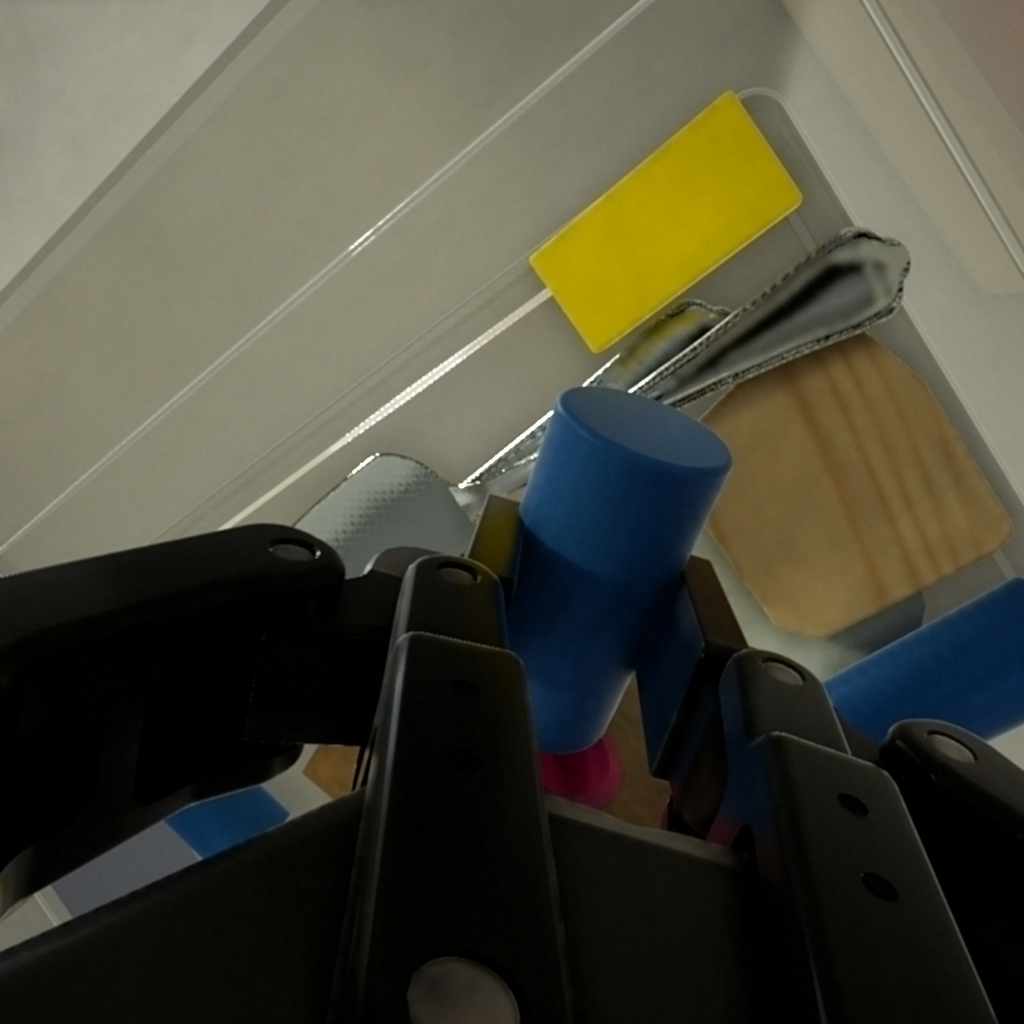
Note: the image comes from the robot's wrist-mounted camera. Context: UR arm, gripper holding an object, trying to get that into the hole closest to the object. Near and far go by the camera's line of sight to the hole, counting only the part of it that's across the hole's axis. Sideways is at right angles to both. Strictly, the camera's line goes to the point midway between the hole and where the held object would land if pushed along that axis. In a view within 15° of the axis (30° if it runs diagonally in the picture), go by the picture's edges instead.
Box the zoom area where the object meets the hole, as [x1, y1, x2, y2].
[340, 210, 930, 800]
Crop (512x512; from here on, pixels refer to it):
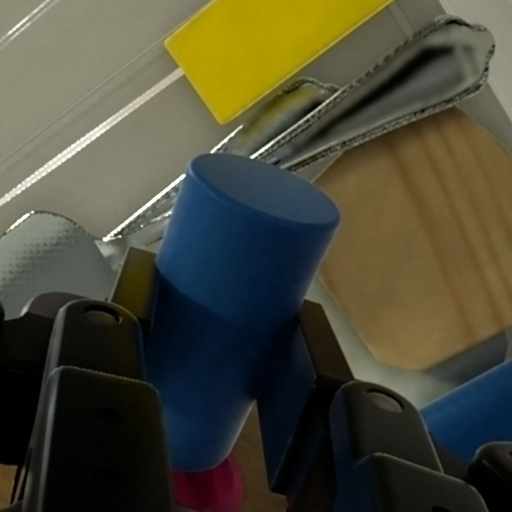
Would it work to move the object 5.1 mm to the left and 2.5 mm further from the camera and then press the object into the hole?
Not yet. That move goes the wrong way. Swing the object's back end 10.5 degrees to the right and 9.3 degrees further from the camera, pivoting on its leading end. Move the object 5.1 mm to the right and 2.5 mm further from the camera. Then push it straight in.
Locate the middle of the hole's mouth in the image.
(176, 451)
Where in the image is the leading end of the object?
(168, 422)
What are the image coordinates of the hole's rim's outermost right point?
(231, 495)
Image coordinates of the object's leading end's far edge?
(191, 390)
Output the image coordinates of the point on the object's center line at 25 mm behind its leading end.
(206, 331)
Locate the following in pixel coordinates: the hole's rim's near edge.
(153, 484)
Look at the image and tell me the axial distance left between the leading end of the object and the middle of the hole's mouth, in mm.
5.9
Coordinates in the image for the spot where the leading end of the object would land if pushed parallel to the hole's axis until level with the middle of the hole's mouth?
(154, 441)
